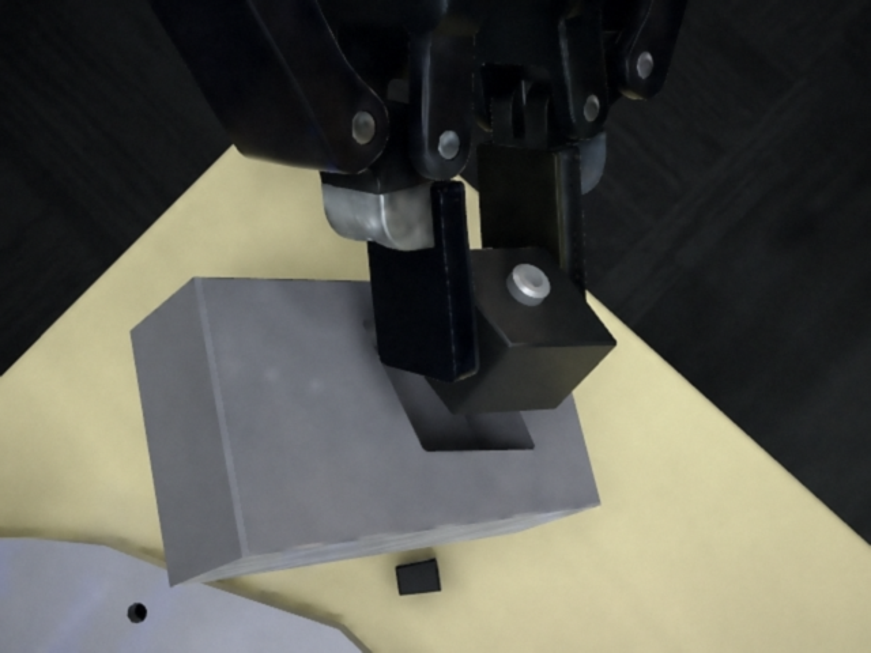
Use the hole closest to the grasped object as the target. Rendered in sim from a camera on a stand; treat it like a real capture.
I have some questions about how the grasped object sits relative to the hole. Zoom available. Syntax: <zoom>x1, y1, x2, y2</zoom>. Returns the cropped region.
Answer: <zoom>350, 240, 670, 560</zoom>
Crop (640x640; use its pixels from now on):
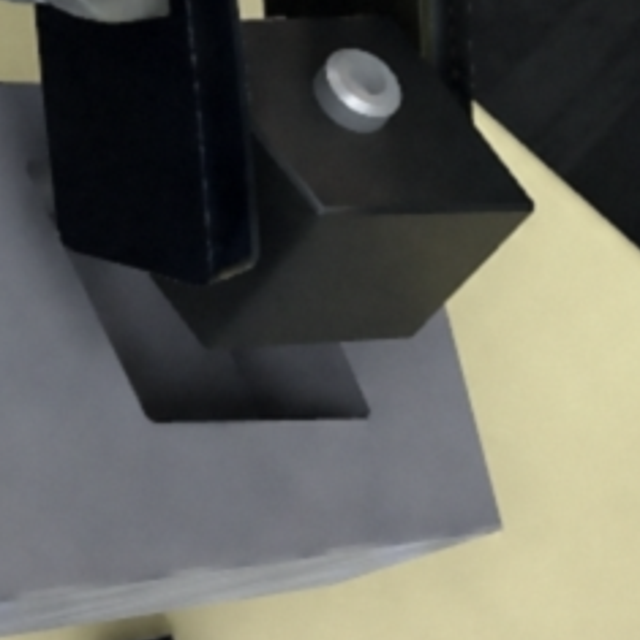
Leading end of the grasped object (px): [241, 255]
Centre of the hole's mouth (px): [203, 293]
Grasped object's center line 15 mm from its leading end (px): [309, 172]
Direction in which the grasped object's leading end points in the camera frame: [-0.42, 0.56, 0.71]
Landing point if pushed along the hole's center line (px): [203, 274]
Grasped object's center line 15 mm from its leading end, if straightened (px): [335, 207]
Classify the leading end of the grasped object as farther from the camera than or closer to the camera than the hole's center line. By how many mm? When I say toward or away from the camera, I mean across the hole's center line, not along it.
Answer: 1.2 mm farther
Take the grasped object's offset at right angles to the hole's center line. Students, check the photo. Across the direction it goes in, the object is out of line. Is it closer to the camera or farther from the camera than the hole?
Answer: Farther
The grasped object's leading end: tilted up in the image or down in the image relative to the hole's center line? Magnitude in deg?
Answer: 16.0 degrees down
